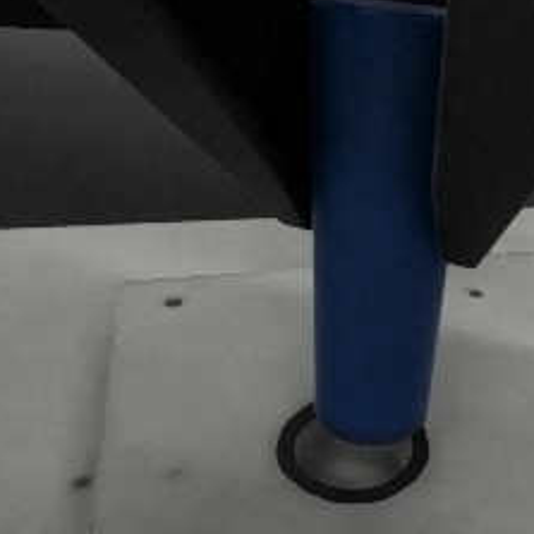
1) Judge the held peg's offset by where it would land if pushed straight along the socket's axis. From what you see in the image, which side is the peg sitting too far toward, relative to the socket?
The right
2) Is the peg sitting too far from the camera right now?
Yes
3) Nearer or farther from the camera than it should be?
farther
